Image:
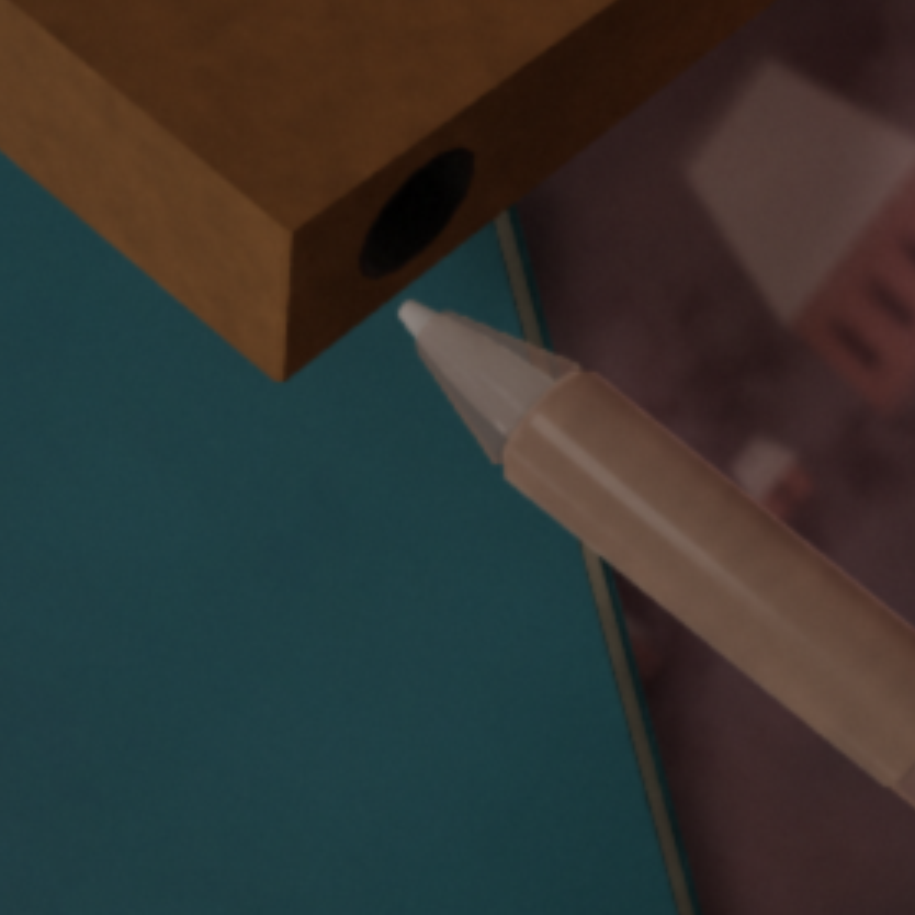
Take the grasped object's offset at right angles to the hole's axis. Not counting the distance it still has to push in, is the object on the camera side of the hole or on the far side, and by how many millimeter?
On the camera side, 7 mm.
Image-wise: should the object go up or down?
Up
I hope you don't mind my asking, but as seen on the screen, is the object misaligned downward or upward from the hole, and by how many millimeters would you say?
Downward, 6 mm
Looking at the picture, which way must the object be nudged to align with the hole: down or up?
Up
